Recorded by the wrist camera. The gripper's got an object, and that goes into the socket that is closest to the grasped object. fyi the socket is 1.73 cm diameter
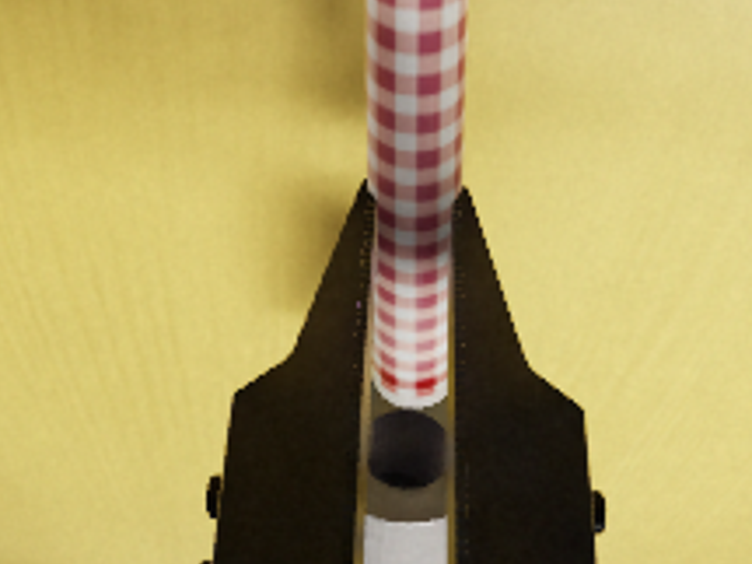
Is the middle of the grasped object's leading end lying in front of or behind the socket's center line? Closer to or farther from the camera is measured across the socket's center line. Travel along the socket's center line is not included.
behind
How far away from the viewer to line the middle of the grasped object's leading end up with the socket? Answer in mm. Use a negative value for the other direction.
-2.9
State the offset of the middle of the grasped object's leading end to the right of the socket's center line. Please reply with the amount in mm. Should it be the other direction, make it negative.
-0.6
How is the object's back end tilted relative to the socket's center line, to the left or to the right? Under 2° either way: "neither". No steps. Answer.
left
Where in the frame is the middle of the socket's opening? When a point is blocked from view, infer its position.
[405, 448]
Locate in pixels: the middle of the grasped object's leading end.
[413, 377]
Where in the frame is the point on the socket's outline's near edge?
[399, 488]
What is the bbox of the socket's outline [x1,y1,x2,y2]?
[359, 410, 452, 489]
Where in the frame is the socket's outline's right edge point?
[452, 455]
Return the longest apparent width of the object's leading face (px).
82
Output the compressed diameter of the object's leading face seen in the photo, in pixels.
67
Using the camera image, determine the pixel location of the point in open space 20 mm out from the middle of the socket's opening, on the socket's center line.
[414, 400]
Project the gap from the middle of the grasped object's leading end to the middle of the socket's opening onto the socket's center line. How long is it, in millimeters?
22.8 mm
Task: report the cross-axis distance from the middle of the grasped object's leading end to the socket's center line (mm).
3.0
